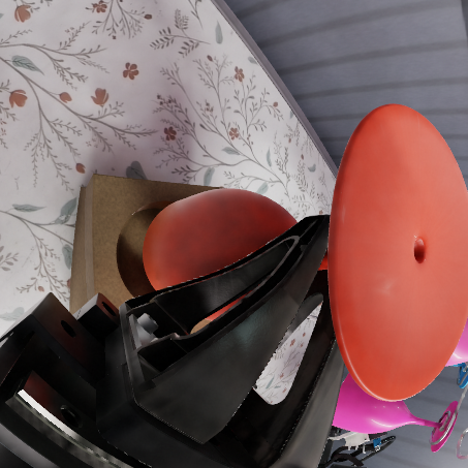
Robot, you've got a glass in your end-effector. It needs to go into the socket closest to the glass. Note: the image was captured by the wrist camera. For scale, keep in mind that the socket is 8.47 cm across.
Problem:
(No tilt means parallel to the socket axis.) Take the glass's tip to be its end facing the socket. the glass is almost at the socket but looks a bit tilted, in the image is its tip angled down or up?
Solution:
its tip is angled up.

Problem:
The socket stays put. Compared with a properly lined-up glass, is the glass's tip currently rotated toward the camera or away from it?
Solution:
The tip is rotated 13° away from the camera.

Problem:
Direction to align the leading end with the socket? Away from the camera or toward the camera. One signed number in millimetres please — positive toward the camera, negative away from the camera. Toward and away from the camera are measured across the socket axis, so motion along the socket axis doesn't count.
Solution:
15.4

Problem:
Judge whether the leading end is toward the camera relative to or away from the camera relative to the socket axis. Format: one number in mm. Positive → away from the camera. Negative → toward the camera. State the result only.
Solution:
15.4

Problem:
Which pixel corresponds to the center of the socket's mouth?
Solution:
(173, 256)

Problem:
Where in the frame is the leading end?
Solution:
(199, 253)

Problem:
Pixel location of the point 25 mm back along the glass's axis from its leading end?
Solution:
(212, 254)

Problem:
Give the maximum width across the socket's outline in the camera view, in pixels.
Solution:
115 px

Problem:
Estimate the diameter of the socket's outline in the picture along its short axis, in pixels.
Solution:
103 px

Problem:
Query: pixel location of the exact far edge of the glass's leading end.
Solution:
(248, 240)

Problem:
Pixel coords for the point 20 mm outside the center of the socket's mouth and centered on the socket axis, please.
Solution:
(186, 253)

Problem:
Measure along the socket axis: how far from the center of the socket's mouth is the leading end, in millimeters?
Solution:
11.2 mm

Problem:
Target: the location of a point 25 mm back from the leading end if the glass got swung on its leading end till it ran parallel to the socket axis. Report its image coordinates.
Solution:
(218, 248)

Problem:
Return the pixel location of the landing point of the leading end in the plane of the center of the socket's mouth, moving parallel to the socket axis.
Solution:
(192, 255)
